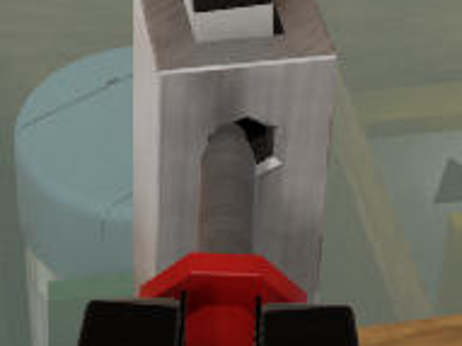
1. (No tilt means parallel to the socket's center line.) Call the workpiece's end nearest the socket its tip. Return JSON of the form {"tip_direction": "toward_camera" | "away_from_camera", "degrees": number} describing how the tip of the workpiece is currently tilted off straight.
{"tip_direction": "away_from_camera", "degrees": 3}
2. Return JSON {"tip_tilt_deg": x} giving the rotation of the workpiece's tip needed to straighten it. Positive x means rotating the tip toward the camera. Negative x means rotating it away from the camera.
{"tip_tilt_deg": 3}
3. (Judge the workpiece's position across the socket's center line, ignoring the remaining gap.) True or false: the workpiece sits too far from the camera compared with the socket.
False
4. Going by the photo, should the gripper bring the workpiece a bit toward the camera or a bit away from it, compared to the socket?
A bit away from the camera, 4 mm.
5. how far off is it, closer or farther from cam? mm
closer, 4 mm
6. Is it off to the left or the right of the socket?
left
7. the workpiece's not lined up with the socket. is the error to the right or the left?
to the left
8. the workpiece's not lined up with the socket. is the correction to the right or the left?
to the right
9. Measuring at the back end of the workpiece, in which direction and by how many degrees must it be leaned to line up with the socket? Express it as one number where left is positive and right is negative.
-12°
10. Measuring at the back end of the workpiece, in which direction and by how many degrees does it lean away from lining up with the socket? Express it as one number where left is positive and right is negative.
+12°
